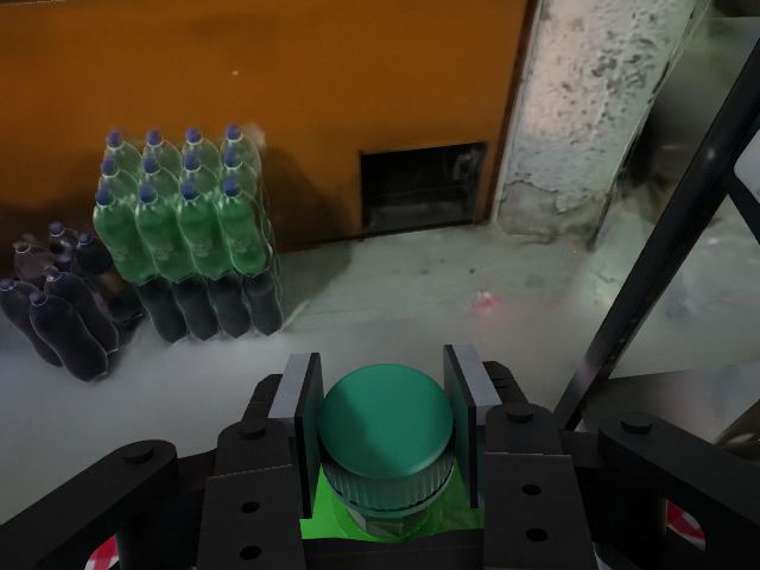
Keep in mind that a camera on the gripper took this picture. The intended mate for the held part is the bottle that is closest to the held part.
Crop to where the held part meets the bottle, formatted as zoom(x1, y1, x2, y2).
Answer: zoom(280, 320, 530, 570)
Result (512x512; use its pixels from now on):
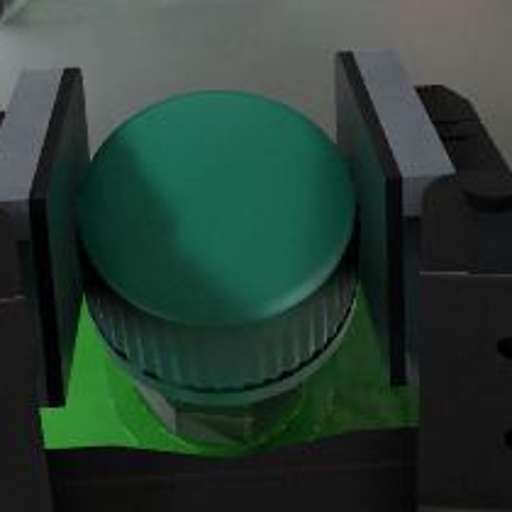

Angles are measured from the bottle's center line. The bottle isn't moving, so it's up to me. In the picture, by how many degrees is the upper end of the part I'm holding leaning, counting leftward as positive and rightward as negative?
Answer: 2°

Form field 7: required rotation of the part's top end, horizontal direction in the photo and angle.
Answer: Right, 2°

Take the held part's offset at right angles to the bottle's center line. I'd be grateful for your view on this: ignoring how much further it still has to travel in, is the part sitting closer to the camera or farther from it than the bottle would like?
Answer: closer

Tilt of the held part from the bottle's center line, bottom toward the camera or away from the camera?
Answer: toward

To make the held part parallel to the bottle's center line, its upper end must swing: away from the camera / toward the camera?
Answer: toward
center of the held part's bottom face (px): (220, 275)
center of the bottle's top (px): (221, 322)
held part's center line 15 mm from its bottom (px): (216, 203)
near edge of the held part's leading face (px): (218, 406)
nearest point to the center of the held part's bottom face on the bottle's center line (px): (222, 245)
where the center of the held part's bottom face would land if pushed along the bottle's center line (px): (219, 349)
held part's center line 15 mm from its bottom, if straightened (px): (221, 222)
